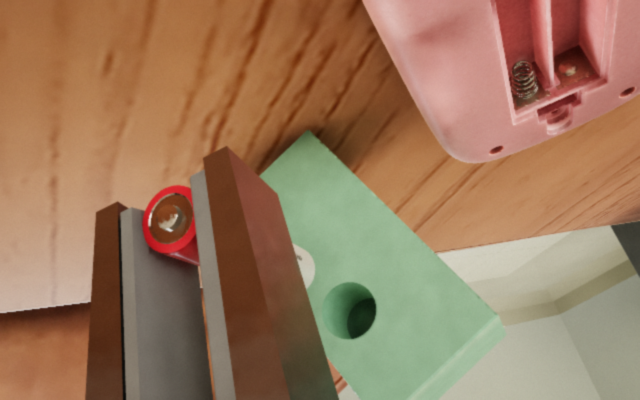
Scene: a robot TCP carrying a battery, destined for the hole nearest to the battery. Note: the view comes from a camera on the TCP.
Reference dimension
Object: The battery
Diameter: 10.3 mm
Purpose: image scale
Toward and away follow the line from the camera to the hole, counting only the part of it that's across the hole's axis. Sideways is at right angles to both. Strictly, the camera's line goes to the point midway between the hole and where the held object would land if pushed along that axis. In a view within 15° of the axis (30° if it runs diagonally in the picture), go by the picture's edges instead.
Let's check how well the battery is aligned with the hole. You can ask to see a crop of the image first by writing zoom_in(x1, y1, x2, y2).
zoom_in(250, 220, 430, 400)
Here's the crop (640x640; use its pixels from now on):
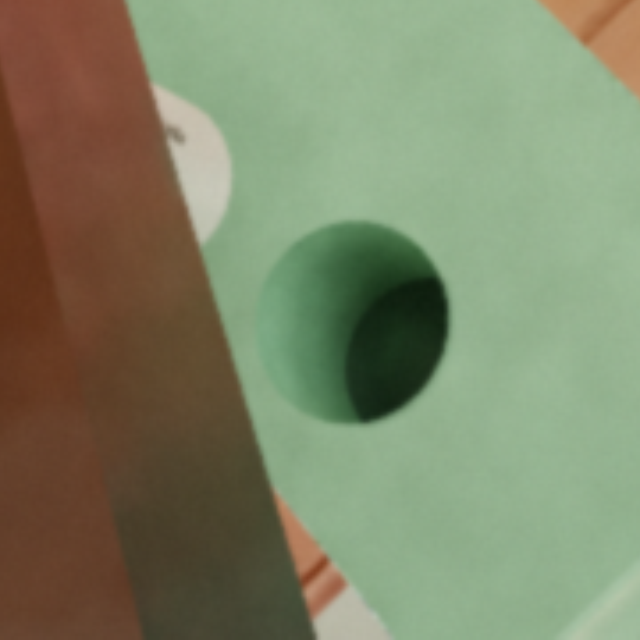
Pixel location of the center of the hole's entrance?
[350, 321]
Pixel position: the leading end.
[154, 183]
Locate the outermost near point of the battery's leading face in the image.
[223, 223]
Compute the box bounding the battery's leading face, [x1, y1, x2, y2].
[76, 98, 234, 269]
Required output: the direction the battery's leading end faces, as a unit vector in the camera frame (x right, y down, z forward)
[0.37, 0.29, 0.89]
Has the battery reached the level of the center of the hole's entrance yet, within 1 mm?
No
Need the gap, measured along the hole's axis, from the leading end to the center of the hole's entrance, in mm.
33.8 mm
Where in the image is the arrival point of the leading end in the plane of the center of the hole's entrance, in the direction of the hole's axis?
[329, 288]
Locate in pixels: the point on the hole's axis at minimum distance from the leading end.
[178, 223]
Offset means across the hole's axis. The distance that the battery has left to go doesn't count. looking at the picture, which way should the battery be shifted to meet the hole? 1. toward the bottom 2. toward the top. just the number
1
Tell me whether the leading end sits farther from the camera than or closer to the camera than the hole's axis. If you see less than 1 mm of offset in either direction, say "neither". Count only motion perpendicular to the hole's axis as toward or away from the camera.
Farther
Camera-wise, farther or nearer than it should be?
Farther
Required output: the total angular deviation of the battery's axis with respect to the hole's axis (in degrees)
3°
